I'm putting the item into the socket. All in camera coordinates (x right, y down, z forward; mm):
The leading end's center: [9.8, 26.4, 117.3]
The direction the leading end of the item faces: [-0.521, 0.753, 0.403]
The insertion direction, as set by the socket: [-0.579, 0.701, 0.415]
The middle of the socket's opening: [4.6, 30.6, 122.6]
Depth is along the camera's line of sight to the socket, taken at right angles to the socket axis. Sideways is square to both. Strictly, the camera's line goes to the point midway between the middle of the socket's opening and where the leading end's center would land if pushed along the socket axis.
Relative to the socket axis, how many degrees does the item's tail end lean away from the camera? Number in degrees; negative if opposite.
-0.4

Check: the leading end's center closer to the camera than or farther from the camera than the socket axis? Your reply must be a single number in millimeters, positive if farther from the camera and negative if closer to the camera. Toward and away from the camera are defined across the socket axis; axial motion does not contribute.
-1.7

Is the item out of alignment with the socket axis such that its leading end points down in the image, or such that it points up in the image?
Down

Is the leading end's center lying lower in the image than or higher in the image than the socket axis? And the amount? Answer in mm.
Lower, 1.8 mm
